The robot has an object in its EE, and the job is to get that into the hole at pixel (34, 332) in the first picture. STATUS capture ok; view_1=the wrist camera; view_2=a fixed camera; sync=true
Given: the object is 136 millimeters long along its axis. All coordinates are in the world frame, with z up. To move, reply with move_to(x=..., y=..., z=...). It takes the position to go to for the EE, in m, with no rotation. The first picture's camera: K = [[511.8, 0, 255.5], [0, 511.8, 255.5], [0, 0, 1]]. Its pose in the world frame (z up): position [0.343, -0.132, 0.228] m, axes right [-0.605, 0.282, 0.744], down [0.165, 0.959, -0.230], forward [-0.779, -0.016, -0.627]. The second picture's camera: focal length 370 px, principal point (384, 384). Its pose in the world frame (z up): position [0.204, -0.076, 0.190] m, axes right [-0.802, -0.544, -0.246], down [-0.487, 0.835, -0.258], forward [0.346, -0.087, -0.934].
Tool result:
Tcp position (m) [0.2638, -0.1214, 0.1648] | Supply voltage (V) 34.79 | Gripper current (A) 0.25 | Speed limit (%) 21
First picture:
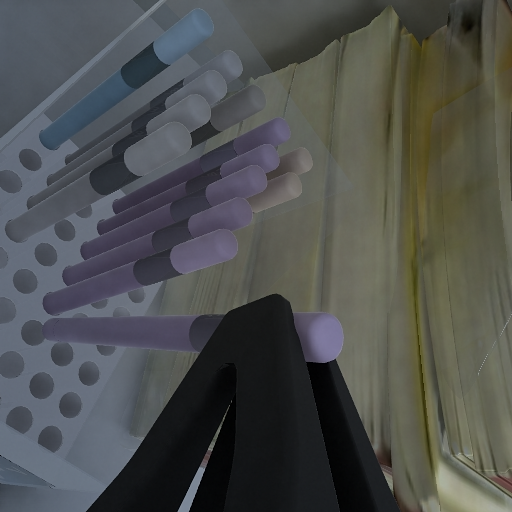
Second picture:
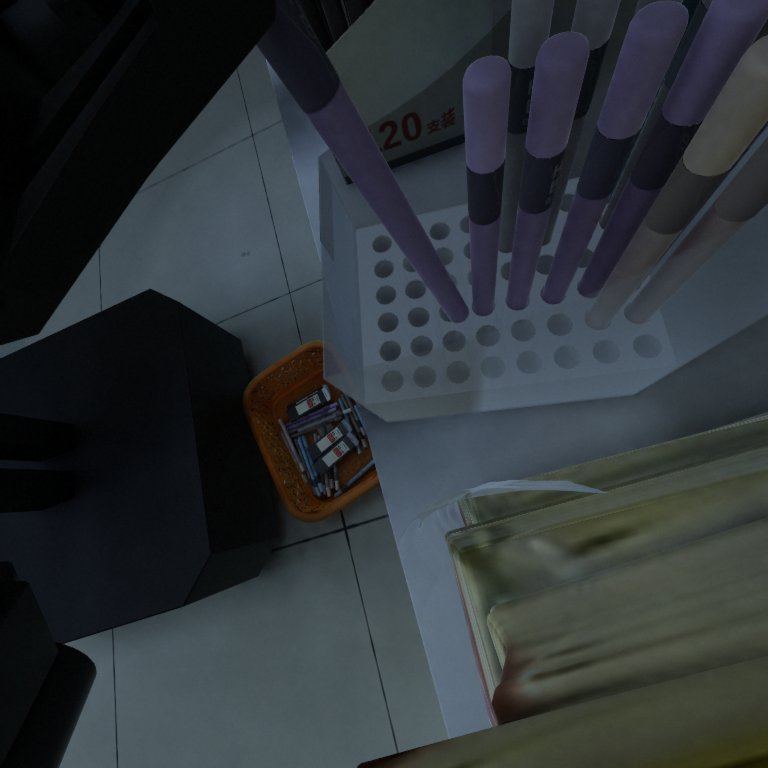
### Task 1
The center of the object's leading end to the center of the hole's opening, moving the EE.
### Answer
move_to(x=0.2690, y=-0.1223, z=0.1615)
